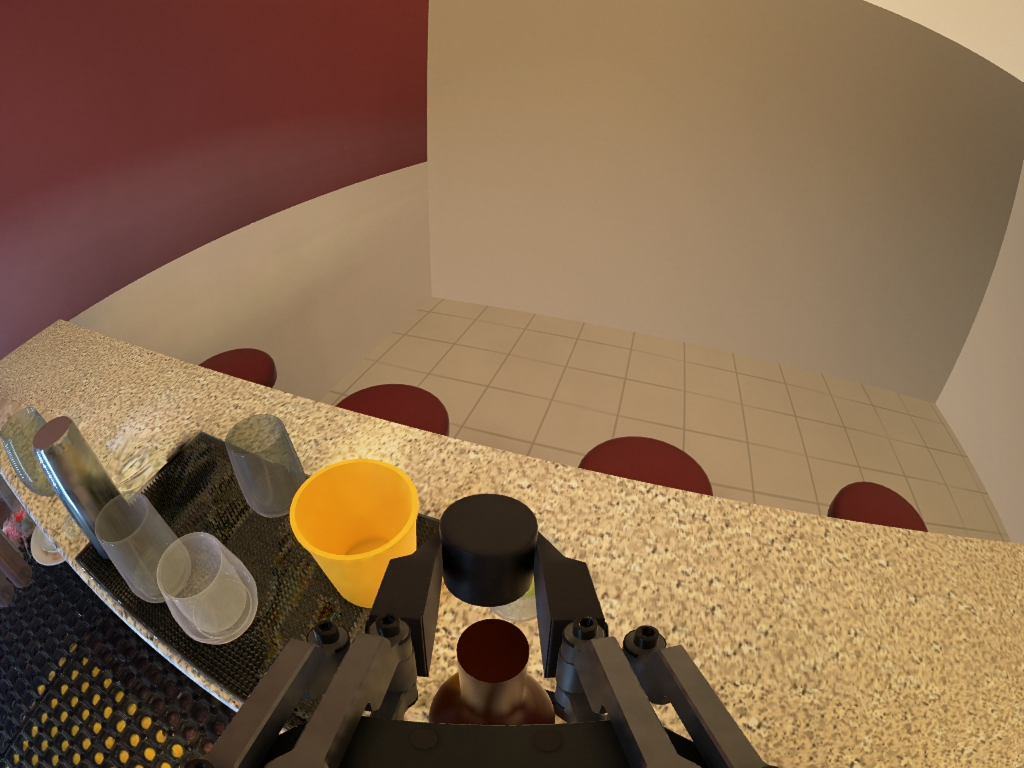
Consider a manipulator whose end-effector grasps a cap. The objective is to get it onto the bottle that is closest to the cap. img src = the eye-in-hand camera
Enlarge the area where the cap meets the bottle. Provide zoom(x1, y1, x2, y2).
zoom(340, 440, 620, 720)
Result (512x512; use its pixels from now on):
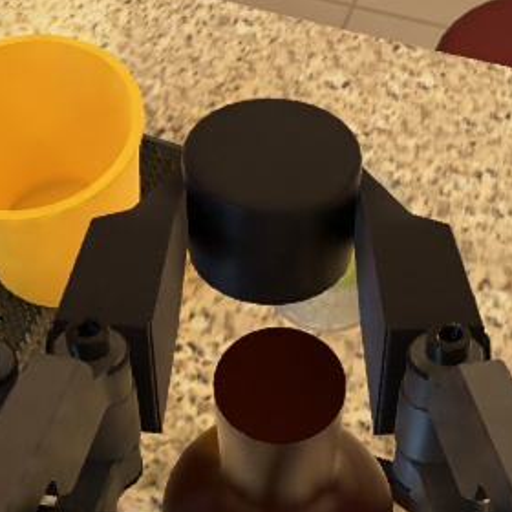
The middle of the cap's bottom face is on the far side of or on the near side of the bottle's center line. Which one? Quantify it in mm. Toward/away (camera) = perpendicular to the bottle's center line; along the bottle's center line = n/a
Far side, 14.8 mm
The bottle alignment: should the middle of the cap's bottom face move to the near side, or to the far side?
Near side
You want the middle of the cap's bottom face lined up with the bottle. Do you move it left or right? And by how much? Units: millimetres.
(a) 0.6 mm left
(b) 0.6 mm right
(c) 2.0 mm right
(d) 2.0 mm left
c
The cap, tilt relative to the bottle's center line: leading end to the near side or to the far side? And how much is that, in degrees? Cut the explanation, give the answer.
Near side, 12 deg
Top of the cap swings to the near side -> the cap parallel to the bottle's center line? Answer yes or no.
Yes
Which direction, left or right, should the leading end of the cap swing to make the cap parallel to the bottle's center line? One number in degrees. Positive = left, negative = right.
0
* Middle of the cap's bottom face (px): [270, 243]
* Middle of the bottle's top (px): [279, 382]
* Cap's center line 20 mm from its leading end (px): [271, 164]
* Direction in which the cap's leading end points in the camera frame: [-0.04, 0.92, 0.38]
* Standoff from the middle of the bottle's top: 33.5 mm
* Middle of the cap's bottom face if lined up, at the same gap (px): [280, 312]
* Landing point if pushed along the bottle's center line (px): [270, 321]
